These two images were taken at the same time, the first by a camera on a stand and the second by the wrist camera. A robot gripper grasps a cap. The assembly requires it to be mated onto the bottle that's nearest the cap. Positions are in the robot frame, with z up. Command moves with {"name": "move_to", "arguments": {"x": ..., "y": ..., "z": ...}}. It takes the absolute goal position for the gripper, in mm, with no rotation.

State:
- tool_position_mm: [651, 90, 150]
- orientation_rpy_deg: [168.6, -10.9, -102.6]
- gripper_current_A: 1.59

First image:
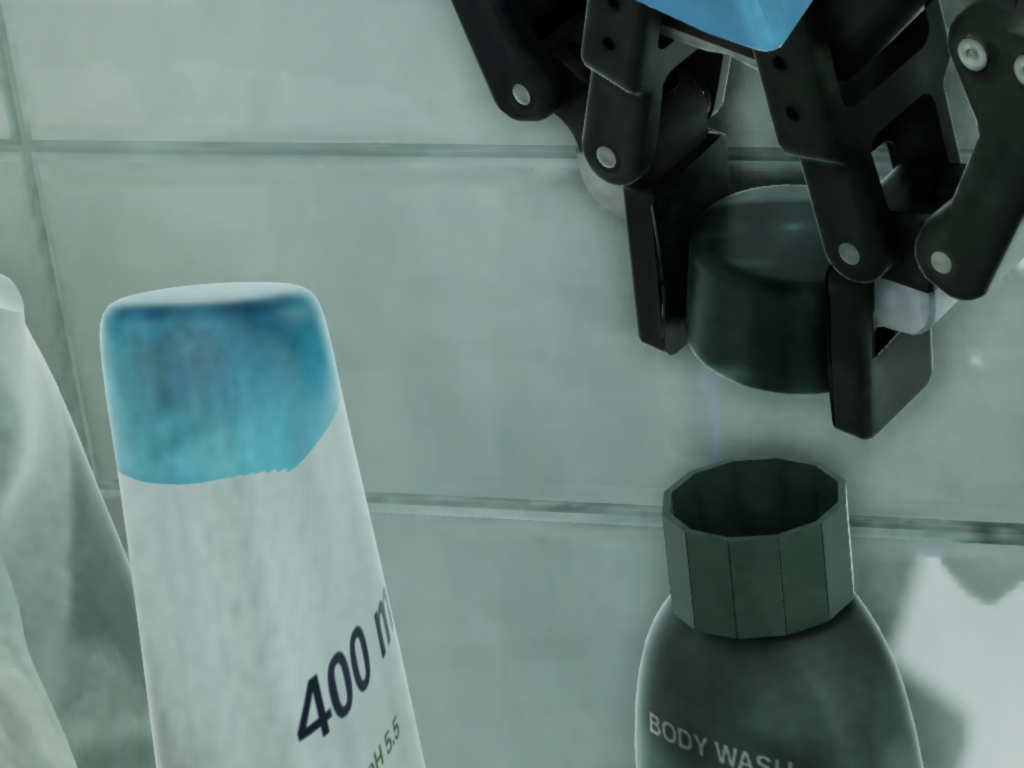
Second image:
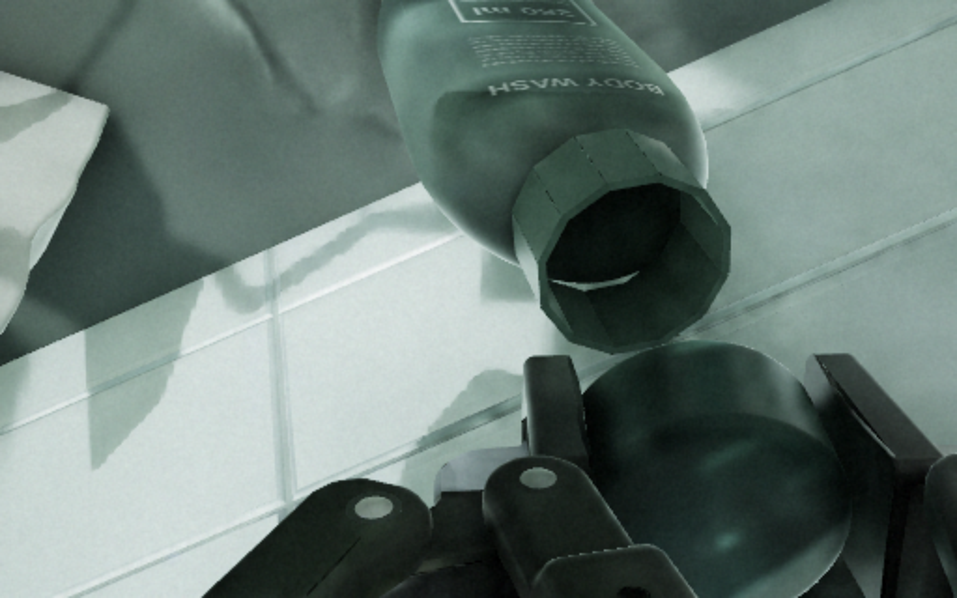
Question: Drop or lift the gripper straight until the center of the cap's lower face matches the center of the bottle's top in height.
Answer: {"name": "move_to", "arguments": {"x": 651, "y": 90, "z": 128}}
